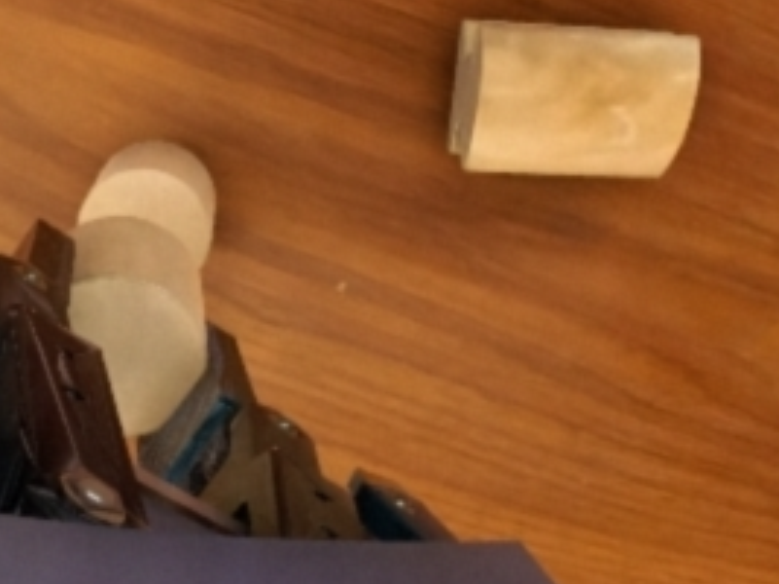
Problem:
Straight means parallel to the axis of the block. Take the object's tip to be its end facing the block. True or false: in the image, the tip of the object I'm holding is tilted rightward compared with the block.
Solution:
False
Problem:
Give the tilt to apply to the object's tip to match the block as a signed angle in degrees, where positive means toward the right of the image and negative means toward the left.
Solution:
+6°
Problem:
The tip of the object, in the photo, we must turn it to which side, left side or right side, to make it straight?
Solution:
right
